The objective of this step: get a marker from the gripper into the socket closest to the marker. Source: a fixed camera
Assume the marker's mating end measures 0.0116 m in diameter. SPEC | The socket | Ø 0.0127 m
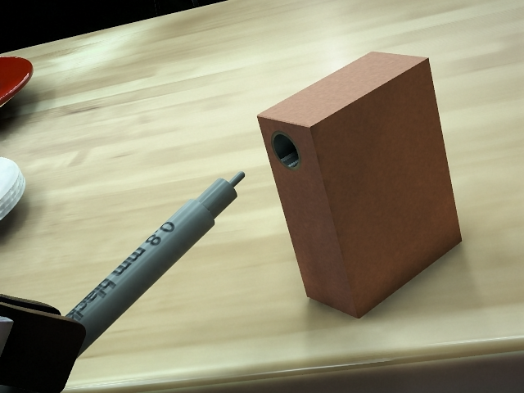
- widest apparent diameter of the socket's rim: 36 px
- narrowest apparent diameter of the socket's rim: 19 px
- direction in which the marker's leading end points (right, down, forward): [0.65, -0.64, 0.41]
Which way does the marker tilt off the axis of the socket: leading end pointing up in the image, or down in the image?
up
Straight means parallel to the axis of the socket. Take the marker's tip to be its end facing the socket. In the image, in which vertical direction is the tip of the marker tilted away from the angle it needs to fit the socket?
Up
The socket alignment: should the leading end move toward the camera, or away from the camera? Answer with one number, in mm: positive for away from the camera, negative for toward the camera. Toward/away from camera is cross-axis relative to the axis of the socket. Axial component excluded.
2.2
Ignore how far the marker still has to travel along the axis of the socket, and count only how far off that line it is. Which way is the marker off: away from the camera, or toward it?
toward
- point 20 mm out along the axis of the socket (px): (242, 176)
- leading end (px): (243, 172)
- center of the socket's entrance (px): (286, 150)
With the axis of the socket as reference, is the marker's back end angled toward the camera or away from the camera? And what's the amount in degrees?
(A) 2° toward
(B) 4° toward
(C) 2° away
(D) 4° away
D
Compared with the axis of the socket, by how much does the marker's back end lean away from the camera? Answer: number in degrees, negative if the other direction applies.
4
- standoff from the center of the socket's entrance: 20.0 mm
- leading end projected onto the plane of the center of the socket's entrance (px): (287, 146)
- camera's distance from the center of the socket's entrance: 31.5 cm
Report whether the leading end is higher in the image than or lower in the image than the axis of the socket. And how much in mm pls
higher, 0.9 mm
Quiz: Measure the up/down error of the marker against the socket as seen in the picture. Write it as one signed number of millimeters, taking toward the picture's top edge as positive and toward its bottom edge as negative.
+0.9 mm
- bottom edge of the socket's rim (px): (295, 166)
